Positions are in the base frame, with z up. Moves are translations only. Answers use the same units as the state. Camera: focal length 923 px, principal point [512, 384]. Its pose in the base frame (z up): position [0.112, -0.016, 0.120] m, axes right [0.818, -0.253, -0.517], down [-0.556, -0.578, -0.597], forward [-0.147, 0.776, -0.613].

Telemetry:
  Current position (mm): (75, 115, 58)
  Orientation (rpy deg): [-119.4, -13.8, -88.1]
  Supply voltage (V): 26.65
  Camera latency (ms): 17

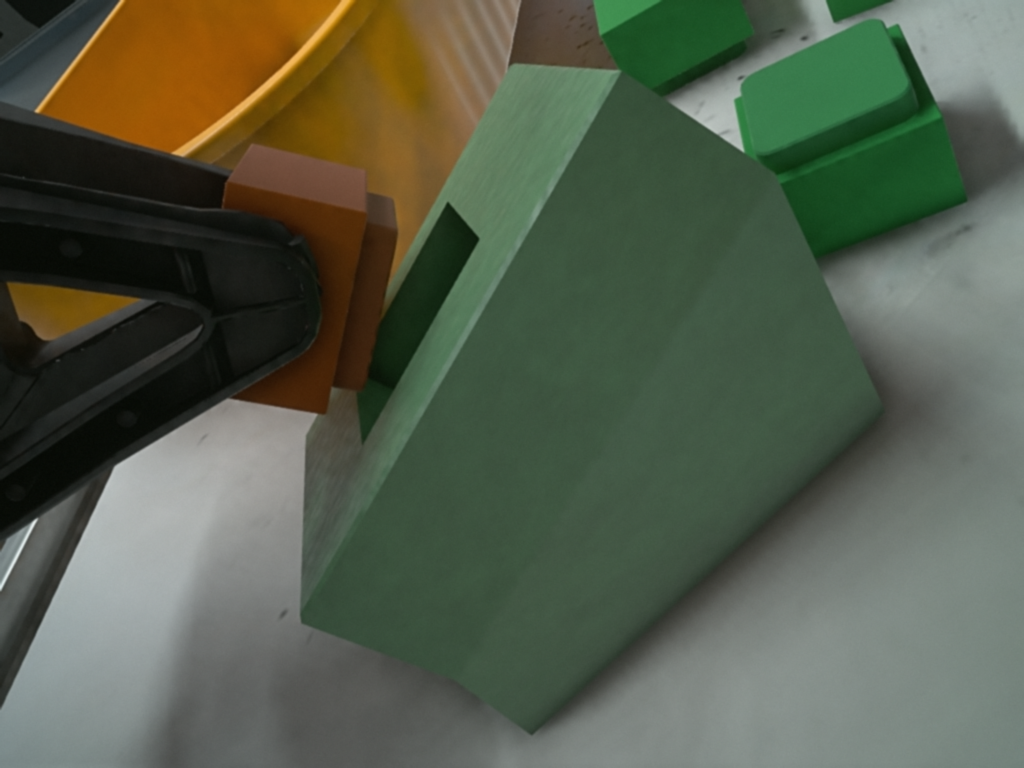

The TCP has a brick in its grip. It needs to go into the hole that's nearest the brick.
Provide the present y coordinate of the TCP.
115
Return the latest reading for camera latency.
17 ms
